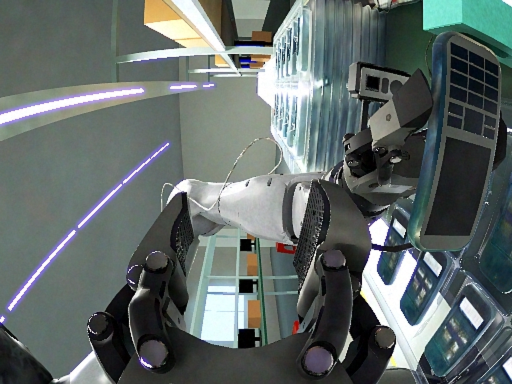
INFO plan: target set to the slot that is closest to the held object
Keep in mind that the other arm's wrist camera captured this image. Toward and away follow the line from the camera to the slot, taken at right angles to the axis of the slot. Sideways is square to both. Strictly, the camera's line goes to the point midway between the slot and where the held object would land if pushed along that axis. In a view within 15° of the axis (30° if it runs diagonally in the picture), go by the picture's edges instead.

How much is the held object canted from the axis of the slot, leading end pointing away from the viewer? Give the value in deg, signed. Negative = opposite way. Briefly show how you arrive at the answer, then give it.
If it were straight, the held object would be seen about 76° from end-on
It's seen about 68° from end-on
Its tail end leans 76 - 68 = 8° toward the viewer, so its leading end points away from the viewer
So: 8
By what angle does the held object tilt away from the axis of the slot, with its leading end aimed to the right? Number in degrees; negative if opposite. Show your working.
Leading end at (469, 41)
50 mm back along its center line: (466, 122)
If it were straight, that would be at (461, 121)
The difference has a component of 5.5 px to the right
At about 1.58 px/mm, that's 5.5 / 1.58 = 3.5 mm
Its tail end leans asin(3.5 / 50) = 4° that way, so its leading end points to the left
So: -4
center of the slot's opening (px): (486, 46)
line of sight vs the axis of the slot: 76 degrees
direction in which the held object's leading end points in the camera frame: [0.08, -0.95, -0.29]
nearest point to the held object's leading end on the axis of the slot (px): (485, 51)
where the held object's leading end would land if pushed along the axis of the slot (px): (469, 35)
